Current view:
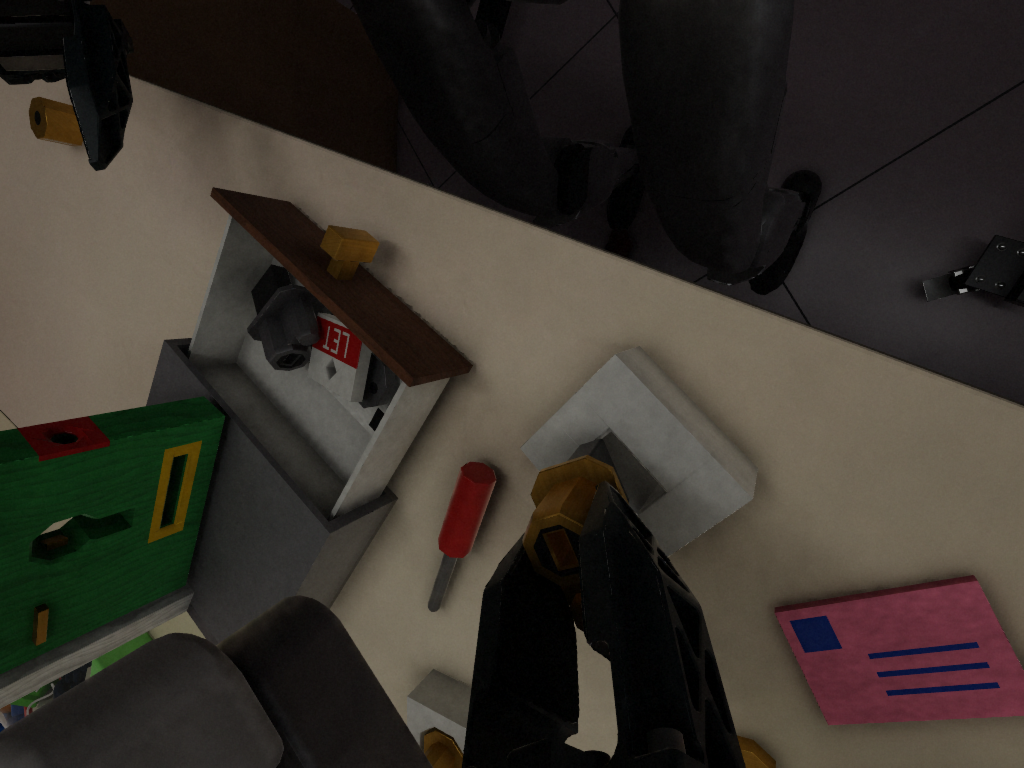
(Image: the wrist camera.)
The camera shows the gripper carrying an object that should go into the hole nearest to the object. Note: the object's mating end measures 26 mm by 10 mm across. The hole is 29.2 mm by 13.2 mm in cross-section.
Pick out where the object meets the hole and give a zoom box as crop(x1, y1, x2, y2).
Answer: crop(480, 380, 710, 610)
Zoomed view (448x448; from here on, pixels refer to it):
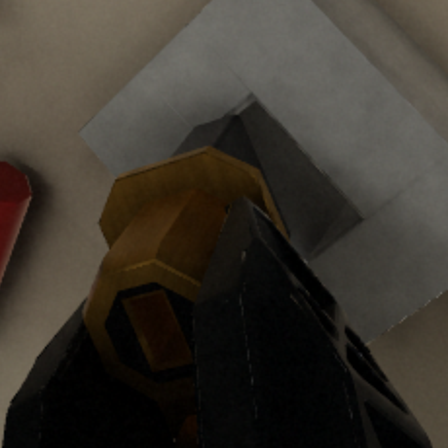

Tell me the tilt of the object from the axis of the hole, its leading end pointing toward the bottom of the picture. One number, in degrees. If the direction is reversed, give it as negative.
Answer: -2

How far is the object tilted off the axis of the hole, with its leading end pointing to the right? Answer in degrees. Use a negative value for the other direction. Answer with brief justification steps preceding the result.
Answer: Leading end at [242, 181]
50 mm back along its center line: [170, 308]
If it were straight, that would be at [132, 287]
The difference has a component of 38.7 px to the right
At about 6.62 px/mm, that's 38.7 / 6.62 = 5.8 mm
Its rear end leans asin(5.8 / 50) = 7° that way, so its leading end points to the left
So: -7

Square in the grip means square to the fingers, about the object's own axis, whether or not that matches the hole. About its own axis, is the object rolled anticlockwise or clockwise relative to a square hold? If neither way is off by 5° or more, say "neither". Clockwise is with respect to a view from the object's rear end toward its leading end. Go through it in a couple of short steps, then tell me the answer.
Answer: Across its leading end, its midline runs from [215, 118] to [269, 243]
Square in the fingers, that would run from [201, 125] to [283, 237]
So it's rolled about 14° clockwise
So: Clockwise

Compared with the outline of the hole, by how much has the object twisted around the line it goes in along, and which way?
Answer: Clockwise, 22°.

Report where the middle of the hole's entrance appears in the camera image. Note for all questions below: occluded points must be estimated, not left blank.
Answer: [279, 177]

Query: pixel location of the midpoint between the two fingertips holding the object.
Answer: [179, 245]

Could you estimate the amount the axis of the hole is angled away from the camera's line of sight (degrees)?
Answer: 25

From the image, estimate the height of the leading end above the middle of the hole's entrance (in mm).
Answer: 3.2

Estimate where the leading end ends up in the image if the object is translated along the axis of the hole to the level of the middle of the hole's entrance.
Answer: [247, 176]
